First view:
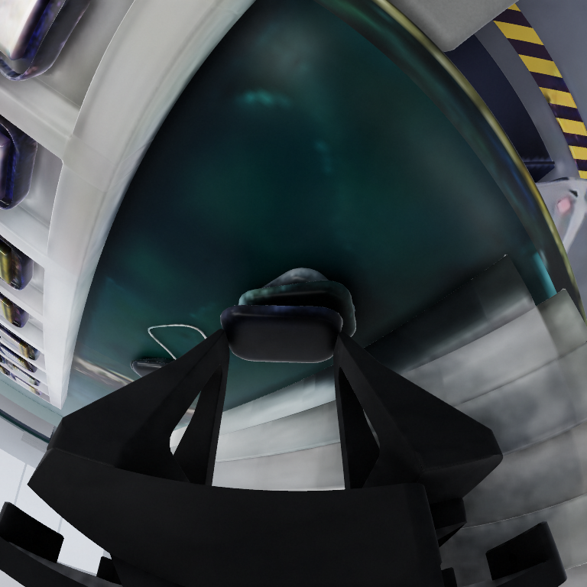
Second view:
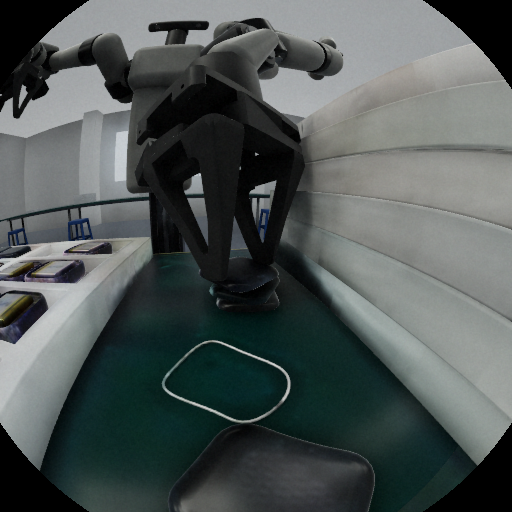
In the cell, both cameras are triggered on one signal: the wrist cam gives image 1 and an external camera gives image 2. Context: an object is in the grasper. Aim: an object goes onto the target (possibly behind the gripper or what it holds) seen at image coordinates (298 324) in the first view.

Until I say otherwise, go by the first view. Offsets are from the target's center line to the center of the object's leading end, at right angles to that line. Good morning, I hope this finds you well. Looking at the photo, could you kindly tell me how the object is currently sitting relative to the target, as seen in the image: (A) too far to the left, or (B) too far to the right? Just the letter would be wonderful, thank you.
A
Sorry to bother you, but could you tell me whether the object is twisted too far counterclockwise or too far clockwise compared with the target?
Clockwise
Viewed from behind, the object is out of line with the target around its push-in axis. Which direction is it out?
Clockwise
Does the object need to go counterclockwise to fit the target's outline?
Yes
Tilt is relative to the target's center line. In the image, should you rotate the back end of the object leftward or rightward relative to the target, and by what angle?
Leftward, 3.4°
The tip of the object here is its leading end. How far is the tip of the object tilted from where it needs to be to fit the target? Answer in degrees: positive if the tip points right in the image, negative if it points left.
-3.4°
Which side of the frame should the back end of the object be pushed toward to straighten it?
Left
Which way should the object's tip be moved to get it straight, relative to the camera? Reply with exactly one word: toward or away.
away
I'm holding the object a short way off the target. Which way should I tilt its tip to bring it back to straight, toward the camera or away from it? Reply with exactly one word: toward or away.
away
